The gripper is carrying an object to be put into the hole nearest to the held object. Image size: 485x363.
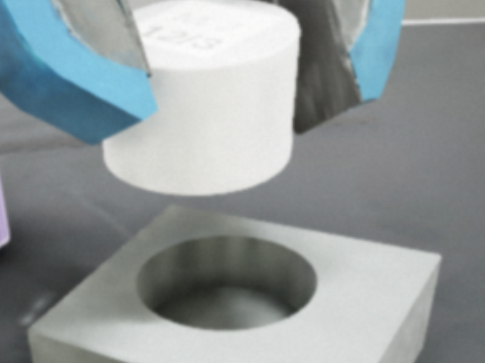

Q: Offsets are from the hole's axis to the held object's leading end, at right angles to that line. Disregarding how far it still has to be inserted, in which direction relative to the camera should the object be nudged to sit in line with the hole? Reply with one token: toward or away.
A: toward
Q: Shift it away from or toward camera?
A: Toward
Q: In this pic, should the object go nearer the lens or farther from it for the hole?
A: Nearer
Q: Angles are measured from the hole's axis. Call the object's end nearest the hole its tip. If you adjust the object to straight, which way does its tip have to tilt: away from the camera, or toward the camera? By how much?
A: Toward the camera, 4 degrees
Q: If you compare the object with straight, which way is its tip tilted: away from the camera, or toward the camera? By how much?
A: Away from the camera, 4 degrees
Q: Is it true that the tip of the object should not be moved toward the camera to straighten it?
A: No
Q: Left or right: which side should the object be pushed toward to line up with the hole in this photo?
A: right
